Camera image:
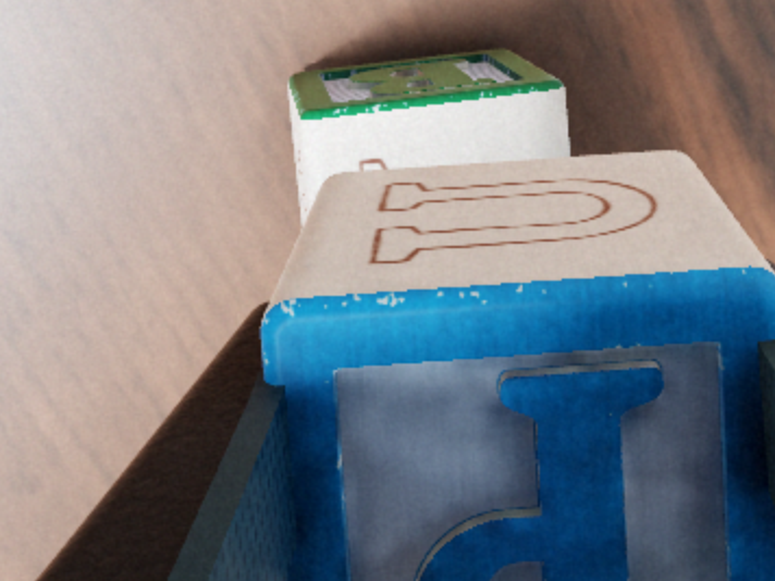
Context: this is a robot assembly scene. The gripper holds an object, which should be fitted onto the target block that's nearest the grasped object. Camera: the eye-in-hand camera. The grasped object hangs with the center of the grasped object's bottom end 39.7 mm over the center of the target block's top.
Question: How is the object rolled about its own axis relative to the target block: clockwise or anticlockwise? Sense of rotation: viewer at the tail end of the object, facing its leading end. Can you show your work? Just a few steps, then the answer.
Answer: Across its leading end, its midline runs from (330, 352) to (701, 326)
Matched to the target block, that would run from (331, 357) to (701, 321)
So it's rolled about 2° clockwise
So: Clockwise

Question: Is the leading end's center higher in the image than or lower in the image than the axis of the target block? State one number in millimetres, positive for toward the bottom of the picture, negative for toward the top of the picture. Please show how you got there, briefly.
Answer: Leading end at (517, 339), target block at (448, 228)
Gap along the axis ≈ 39.7 mm
Pushed straight on, it lands at (437, 214)
Its miss has a component of 14.8 px toward the top of the picture
Scale that way ≈ 8.7 px/mm
Offset = 14.8 / 8.7 = 1.7 mm
So: -1.7

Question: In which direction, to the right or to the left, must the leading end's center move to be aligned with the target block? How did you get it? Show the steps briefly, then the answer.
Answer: Leading end at (517, 339), target block at (448, 228)
Gap along the axis ≈ 39.7 mm
Pushed straight on, it lands at (437, 214)
Its miss has a component of 11.9 px to the left
Scale that way ≈ 8.76 px/mm
Offset = 11.9 / 8.76 = 1.4 mm
So: Right

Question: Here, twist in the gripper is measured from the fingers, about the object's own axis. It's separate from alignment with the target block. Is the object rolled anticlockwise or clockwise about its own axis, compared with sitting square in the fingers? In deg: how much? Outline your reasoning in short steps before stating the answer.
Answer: Across its leading end, its midline runs from (330, 352) to (701, 326)
Square in the fingers, that would run from (331, 356) to (701, 322)
So it's rolled about 1° clockwise
So: Clockwise, 1°

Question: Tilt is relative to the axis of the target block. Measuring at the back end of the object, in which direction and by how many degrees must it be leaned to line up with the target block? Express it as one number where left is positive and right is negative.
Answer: -11°

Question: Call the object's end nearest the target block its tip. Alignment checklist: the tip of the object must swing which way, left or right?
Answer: left
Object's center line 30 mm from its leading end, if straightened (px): (633, 519)
